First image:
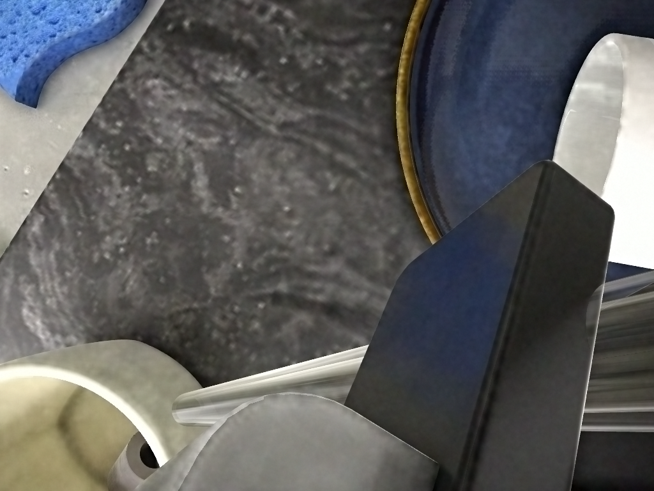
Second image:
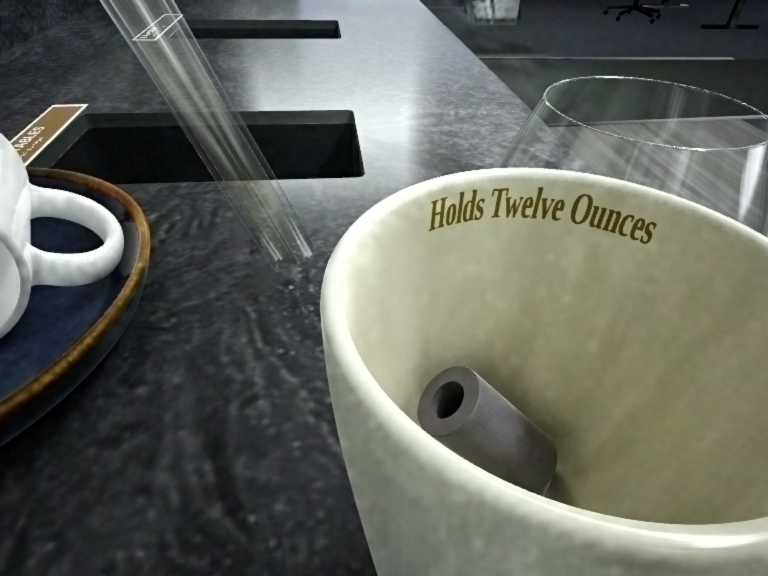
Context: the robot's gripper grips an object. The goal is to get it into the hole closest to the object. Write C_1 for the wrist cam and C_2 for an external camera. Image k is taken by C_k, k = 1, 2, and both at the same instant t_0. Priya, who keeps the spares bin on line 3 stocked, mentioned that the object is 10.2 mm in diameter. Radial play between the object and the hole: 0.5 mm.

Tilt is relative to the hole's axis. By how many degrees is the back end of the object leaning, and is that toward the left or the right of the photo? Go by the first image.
3°, toward the left.
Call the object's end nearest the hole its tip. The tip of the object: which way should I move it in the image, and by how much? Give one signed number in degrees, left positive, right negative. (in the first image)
3°
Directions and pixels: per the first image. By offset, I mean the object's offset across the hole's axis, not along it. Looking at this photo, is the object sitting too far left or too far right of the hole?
It's sitting too far left.
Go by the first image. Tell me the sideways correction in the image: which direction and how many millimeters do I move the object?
Right, 2.5 mm
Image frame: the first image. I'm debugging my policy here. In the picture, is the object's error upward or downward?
Downward
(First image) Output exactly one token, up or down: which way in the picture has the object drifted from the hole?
down
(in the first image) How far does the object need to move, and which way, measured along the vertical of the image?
3.5 mm toward the top
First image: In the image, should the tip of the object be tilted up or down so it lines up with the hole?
down
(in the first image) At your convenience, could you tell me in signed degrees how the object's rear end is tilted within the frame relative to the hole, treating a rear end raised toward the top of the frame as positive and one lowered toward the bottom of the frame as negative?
-18°
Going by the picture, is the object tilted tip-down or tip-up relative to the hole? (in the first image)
tip-up
